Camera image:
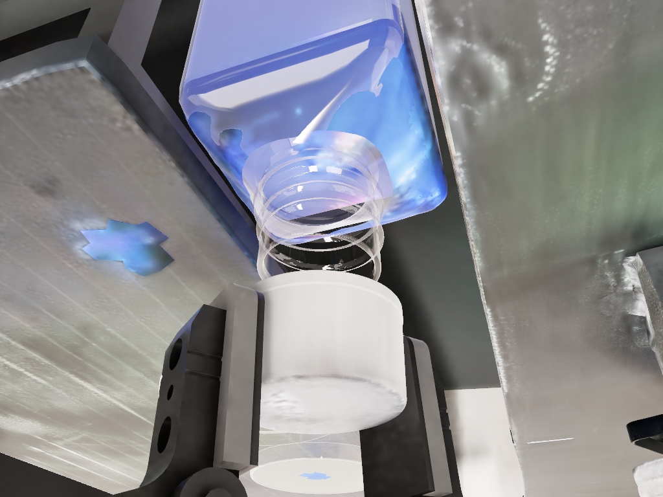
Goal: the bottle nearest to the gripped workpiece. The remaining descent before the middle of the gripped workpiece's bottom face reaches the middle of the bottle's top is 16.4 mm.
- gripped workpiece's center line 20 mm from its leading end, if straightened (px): (317, 392)
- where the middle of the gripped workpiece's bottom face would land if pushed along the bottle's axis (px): (318, 259)
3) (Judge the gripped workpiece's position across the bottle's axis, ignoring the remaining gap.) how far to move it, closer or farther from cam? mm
farther, 5.9 mm
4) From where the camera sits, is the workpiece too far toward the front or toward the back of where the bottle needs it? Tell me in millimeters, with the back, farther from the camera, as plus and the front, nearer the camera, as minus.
-5.9 mm
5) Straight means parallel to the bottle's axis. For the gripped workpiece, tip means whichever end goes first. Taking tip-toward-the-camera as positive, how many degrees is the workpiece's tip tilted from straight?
2 degrees
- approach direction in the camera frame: [-0.01, -0.80, 0.60]
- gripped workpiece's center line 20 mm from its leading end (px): (317, 393)
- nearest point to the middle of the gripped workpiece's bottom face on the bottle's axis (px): (318, 326)
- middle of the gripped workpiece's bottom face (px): (318, 314)
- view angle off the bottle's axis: 56 degrees
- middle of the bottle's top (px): (318, 272)
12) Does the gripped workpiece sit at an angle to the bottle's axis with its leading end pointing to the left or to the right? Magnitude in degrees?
0 degrees
